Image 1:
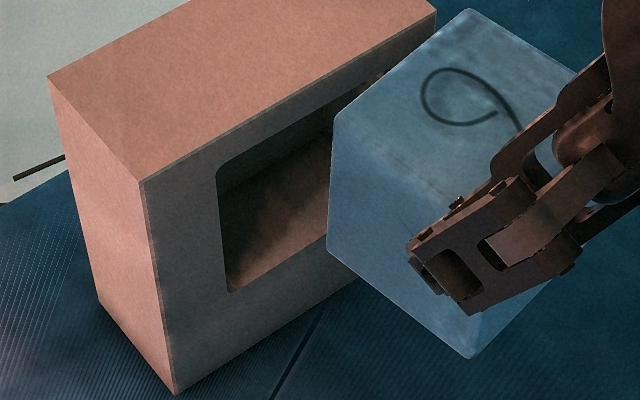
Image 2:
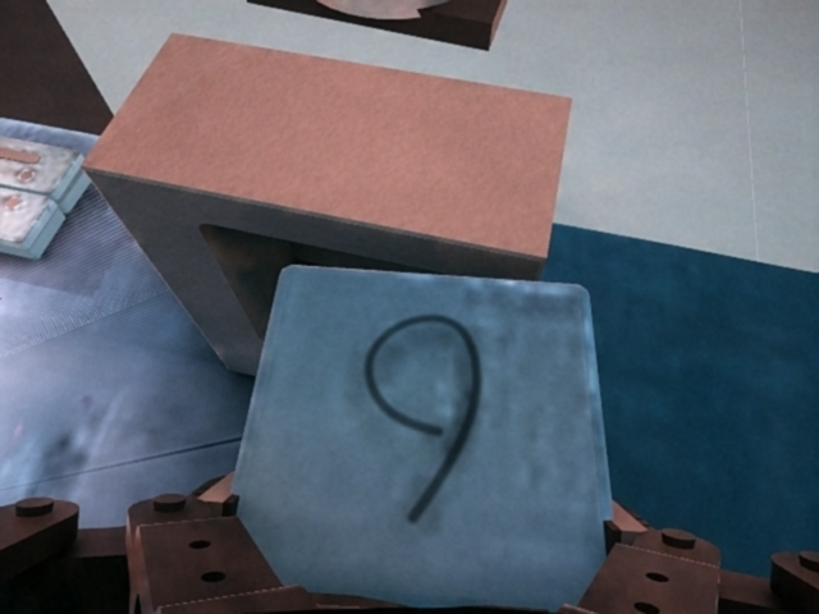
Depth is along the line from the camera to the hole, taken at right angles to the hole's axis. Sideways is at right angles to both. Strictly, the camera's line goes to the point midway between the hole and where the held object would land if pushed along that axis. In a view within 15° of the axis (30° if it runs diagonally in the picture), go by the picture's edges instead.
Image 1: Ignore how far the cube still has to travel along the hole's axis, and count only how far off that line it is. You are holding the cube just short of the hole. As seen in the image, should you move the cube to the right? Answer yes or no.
No
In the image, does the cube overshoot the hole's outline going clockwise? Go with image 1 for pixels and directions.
Yes.
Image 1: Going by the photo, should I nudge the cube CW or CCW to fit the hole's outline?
Nudge it 2° CCW.
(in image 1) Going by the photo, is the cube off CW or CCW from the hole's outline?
It's off 2° CW.
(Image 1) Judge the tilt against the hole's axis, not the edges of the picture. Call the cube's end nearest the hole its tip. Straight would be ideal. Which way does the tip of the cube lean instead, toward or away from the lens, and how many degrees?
Toward the lens, 6°
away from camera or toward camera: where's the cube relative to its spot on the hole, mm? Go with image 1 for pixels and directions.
toward camera, 1.7 mm
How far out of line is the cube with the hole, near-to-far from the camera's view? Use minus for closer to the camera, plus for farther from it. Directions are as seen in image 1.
-1.7 mm
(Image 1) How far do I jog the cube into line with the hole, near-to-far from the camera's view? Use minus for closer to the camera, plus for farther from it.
+1.7 mm
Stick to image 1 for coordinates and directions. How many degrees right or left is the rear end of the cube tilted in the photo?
9° right.
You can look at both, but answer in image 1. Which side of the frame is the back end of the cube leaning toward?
Right
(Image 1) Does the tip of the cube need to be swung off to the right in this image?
Yes.
